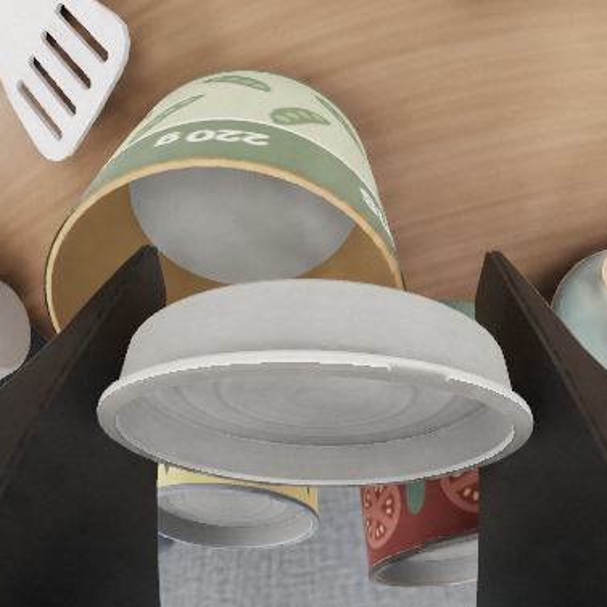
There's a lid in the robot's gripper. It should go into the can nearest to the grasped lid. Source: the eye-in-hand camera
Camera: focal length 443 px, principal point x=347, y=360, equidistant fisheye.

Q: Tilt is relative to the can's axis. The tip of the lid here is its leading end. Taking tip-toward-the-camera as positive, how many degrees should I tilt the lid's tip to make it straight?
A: -15 degrees

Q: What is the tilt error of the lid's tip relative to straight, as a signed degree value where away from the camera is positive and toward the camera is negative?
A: -15°

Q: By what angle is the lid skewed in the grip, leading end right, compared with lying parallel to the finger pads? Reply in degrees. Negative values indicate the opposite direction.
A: 0

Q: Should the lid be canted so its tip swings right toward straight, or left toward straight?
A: Left

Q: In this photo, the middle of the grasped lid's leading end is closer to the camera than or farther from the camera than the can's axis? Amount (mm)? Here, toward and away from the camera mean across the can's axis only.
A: farther, 1.2 mm

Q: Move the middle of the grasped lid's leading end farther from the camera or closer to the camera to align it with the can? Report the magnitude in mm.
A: closer, 1.2 mm
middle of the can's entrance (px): x=219, y=333
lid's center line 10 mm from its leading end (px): x=313, y=448
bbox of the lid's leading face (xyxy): [129, 275, 503, 437]
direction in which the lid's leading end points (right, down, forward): [0.00, -0.90, 0.43]
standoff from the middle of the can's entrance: 9.4 mm
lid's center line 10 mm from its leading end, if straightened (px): x=317, y=442
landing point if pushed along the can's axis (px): x=313, y=343
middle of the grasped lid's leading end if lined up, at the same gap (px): x=212, y=377
